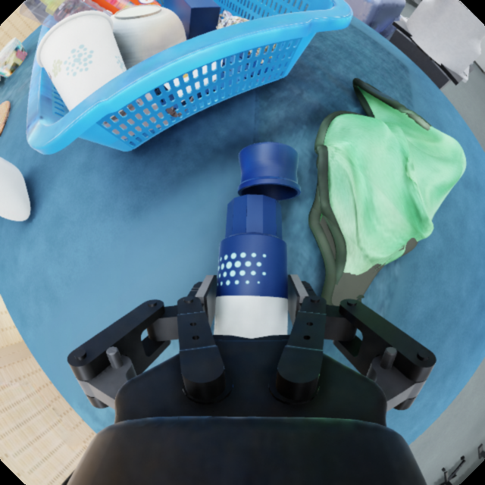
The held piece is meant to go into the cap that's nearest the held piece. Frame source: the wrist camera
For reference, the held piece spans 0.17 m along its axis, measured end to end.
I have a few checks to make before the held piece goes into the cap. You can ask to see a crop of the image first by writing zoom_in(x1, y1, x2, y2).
zoom_in(120, 120, 360, 360)
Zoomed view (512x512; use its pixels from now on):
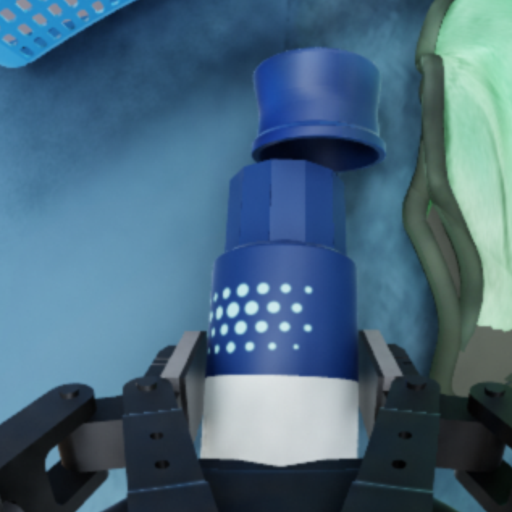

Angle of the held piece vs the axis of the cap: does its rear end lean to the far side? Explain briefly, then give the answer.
If it were straight, the held piece would be seen about 77° from end-on
It's seen about 62° from end-on
Its rear end leans 77 - 62 = 15° to the near side, so its leading end points to the far side
Answer: No

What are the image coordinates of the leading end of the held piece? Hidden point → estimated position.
[286, 188]

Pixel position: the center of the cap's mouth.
[318, 157]

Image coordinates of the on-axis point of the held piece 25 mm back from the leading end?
[285, 252]

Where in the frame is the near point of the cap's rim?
[320, 137]

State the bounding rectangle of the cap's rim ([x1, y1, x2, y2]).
[258, 138, 379, 172]

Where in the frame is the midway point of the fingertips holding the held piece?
[281, 364]

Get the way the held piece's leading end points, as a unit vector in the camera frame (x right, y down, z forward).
[0.04, -0.94, 0.33]

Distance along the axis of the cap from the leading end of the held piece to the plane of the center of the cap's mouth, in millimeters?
10.1 mm

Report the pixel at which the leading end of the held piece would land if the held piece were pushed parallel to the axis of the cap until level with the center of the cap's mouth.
[286, 161]
